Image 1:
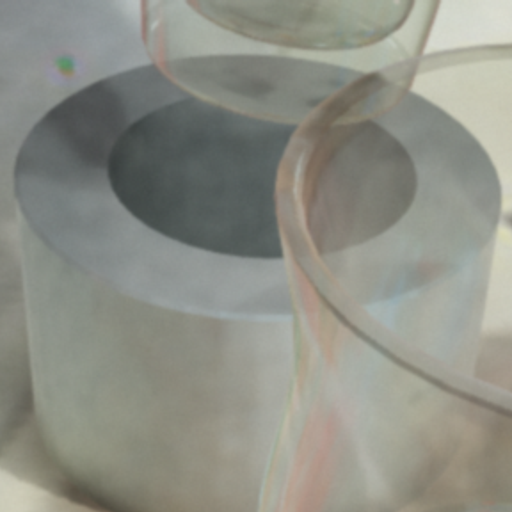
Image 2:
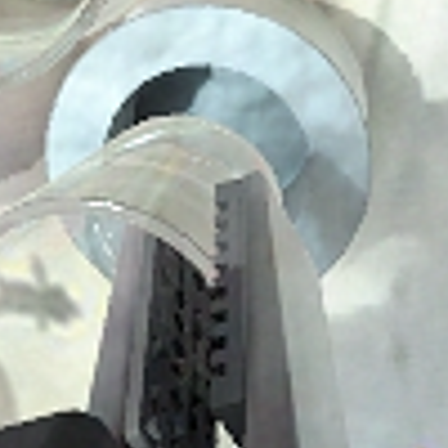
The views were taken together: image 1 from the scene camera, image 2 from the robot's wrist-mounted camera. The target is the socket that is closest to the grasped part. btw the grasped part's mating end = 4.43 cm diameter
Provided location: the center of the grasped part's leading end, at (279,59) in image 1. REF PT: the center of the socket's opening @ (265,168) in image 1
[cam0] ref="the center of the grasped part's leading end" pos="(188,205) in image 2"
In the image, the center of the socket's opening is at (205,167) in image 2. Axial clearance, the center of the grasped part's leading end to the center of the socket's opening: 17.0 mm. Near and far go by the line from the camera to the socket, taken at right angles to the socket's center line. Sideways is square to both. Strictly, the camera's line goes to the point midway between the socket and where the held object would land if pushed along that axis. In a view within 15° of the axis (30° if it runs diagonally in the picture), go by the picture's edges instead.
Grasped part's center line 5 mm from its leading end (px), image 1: (284,28)
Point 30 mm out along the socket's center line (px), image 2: (184,220)
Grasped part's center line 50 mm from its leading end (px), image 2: (105,335)
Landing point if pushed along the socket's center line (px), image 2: (200,176)
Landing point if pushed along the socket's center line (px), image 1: (274,161)

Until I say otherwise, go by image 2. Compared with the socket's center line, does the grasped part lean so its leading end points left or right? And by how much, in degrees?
Right, 4.7°

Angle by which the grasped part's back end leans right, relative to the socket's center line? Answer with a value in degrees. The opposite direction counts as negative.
-4.7

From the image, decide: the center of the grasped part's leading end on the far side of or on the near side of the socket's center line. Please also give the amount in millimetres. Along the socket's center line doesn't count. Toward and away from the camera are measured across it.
Far side, 2 mm

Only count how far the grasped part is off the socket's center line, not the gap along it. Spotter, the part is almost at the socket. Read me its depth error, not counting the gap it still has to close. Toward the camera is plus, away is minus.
-2 mm

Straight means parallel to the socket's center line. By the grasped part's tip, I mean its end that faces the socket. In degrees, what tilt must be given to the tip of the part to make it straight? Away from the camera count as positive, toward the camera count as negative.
+3.7°

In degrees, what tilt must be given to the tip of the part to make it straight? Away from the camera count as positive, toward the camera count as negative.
+3.7°
